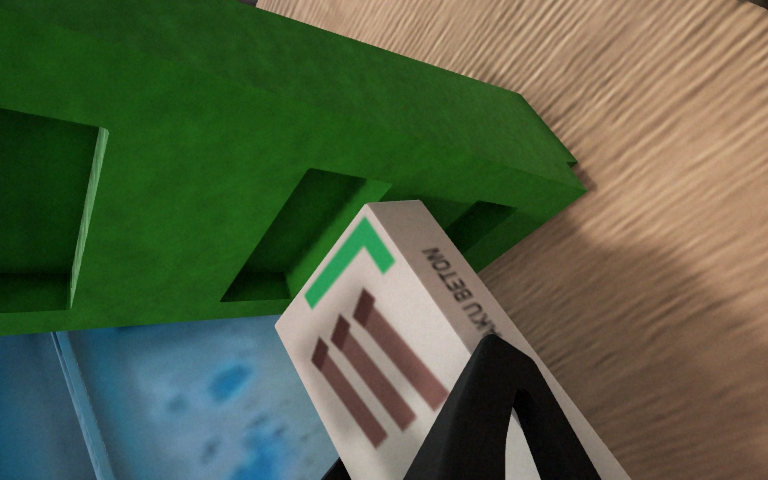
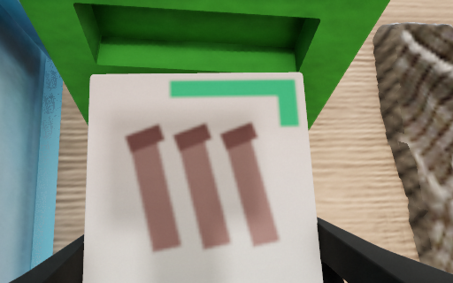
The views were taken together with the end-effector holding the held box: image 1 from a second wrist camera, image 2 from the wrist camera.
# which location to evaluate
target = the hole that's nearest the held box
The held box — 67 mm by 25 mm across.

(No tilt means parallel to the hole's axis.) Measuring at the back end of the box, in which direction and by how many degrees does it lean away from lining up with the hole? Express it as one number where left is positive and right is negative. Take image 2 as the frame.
-4°
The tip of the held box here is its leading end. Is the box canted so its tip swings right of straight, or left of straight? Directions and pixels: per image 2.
Left
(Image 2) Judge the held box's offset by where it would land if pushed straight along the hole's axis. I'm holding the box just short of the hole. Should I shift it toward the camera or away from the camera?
I should shift it toward the camera.
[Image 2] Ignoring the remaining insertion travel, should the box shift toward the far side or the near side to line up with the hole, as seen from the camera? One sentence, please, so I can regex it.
It should shift toward the near side.
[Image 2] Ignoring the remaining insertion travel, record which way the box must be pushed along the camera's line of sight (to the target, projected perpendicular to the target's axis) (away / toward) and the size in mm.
Toward, 14.3 mm
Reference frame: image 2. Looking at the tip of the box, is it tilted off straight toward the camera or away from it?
Toward
